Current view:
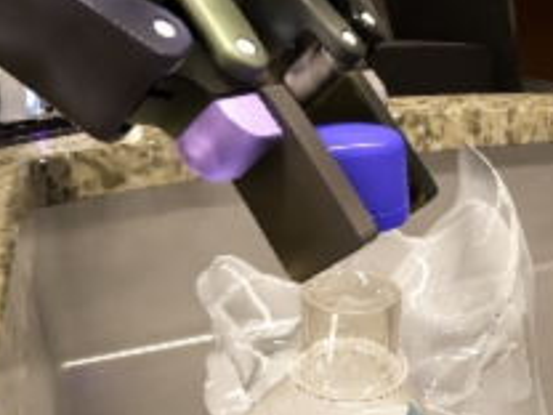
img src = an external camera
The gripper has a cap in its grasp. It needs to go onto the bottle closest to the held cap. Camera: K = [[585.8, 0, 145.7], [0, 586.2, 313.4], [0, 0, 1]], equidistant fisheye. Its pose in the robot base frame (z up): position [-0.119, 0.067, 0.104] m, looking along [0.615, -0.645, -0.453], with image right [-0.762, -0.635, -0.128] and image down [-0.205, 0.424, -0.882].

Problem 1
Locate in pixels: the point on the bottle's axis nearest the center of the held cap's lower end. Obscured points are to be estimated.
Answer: (352, 218)

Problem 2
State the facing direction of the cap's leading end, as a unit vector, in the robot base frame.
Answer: [-0.04, 0.01, -1.00]

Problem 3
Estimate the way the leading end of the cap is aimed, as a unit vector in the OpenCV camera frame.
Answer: [0.16, 0.89, 0.42]

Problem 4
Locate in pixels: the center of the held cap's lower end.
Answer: (344, 216)

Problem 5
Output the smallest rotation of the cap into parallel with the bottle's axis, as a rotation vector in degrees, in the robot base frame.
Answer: [-1, -3, 0]

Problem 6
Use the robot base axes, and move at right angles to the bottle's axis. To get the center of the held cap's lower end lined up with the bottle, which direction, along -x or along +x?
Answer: -x

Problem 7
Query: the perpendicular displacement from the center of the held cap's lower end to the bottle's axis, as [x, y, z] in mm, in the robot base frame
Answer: [-2.1, 0.7, 0.0]

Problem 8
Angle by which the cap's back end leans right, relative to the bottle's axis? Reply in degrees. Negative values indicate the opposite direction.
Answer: -2

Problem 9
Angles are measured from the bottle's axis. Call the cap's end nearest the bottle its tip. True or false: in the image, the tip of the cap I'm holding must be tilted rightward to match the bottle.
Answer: False

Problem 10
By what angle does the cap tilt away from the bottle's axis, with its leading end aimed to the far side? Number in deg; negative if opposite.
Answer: -1

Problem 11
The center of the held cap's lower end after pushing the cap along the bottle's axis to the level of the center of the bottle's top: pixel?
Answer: (344, 287)

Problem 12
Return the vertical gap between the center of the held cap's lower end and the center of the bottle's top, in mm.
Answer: 18.3 mm

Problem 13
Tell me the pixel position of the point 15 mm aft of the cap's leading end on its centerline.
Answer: (341, 152)

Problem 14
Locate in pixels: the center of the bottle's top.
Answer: (351, 290)

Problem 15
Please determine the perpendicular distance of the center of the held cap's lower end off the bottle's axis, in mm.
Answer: 2.2 mm
